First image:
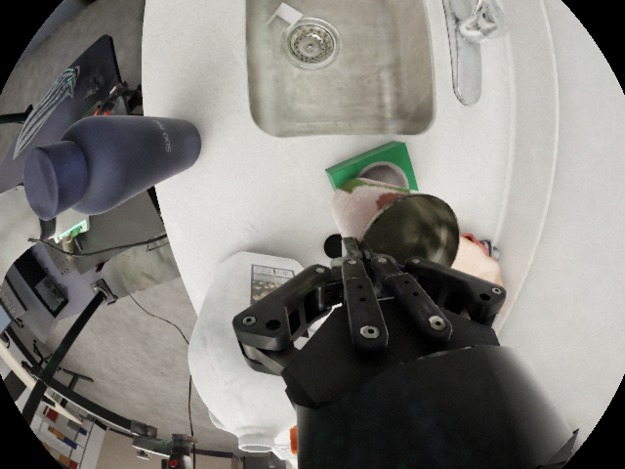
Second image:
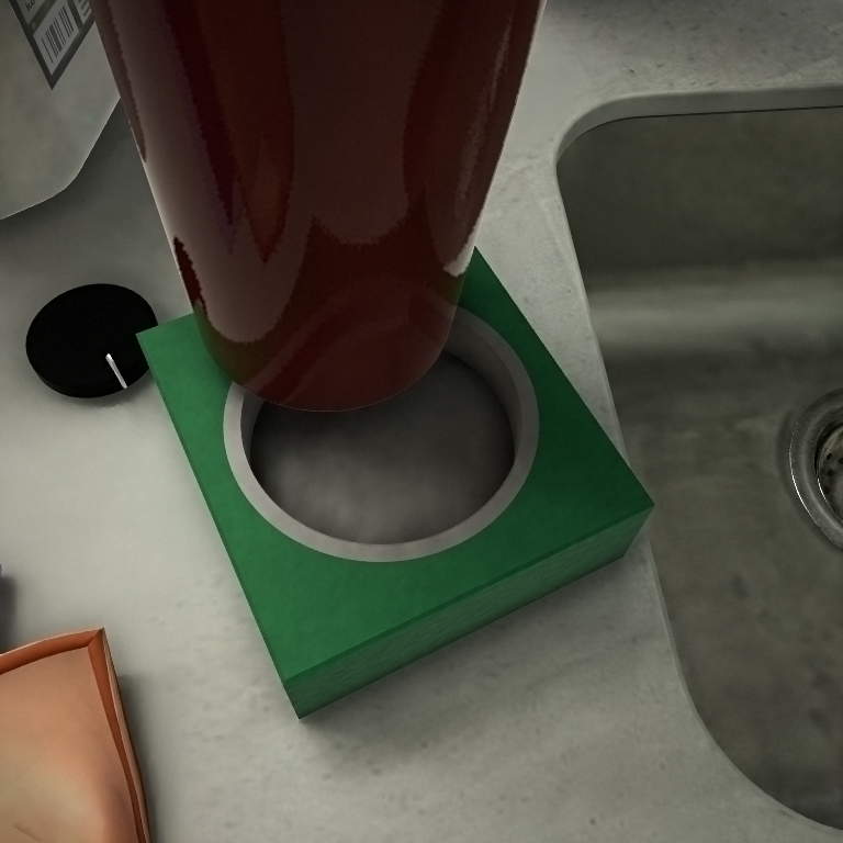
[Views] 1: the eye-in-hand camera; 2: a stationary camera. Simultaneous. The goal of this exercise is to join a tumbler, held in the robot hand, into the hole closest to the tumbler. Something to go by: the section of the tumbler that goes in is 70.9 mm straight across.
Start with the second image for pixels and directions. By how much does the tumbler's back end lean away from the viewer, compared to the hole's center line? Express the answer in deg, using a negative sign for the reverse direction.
+1
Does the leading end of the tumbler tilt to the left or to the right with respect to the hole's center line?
left
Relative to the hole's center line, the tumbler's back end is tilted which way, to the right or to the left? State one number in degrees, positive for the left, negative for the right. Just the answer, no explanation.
-3
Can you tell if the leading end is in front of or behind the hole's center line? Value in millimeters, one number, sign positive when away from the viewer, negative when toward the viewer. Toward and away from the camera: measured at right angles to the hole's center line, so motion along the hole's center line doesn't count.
+32.9
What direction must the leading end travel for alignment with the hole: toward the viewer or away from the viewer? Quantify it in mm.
32.9 mm toward
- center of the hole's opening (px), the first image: (381, 192)
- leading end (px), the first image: (358, 205)
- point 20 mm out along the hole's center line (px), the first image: (388, 197)
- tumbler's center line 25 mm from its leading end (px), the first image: (364, 210)
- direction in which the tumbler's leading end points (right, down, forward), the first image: [-0.11, -0.36, 0.93]
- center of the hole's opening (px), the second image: (382, 413)
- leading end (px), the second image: (325, 307)
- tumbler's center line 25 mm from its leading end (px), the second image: (324, 244)
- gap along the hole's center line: 3.2 mm
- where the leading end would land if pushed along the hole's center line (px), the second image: (326, 314)
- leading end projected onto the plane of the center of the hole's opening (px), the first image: (357, 204)
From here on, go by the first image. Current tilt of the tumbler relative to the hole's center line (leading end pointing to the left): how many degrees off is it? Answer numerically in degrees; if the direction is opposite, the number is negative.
-1
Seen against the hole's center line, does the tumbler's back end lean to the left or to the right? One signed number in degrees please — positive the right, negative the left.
-1
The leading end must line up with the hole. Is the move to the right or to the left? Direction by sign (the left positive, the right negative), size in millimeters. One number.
-32.2
